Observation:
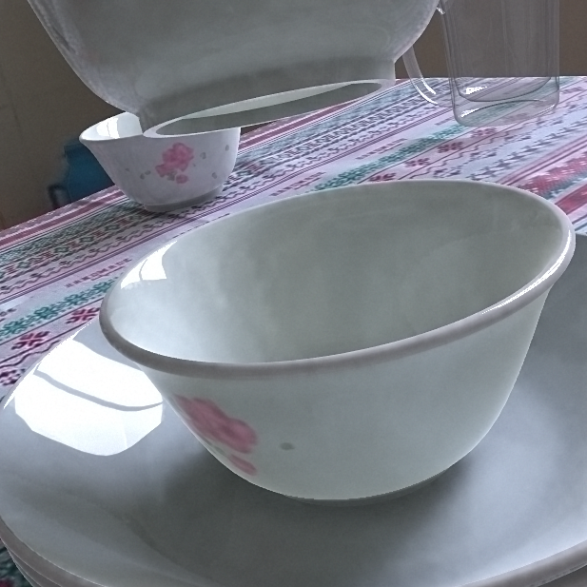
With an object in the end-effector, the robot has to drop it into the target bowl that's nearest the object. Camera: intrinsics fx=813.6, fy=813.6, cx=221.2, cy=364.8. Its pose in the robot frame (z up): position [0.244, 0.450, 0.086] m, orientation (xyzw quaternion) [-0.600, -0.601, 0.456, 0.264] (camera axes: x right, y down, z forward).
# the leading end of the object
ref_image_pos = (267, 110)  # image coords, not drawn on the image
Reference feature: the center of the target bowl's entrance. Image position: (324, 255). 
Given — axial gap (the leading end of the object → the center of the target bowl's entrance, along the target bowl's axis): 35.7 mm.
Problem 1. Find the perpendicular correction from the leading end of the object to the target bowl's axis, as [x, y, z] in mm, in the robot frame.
[-4.3, 5.7, 0.0]
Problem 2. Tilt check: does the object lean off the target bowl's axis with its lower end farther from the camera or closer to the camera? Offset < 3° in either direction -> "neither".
closer
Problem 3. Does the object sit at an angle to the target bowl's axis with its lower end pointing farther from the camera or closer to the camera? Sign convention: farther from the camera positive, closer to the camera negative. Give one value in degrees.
-16
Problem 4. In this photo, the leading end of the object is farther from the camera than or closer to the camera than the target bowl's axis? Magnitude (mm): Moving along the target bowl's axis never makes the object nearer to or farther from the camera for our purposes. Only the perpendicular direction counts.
4 mm closer
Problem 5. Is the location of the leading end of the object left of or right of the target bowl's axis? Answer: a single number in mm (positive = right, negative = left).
-6
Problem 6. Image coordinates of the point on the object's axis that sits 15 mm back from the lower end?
(254, 37)
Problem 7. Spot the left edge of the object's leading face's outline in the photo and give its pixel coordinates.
(144, 136)
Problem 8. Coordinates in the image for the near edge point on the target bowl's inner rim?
(348, 353)
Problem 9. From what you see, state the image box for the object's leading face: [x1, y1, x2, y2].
[143, 79, 395, 137]
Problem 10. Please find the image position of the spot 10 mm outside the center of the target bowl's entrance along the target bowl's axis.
(316, 214)
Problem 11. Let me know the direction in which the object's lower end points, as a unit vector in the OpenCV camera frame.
[0.19, 0.96, 0.19]
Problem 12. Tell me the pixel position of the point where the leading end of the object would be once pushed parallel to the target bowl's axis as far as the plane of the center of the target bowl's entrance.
(299, 266)
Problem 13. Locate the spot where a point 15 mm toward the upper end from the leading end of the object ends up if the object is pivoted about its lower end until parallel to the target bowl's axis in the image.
(252, 36)
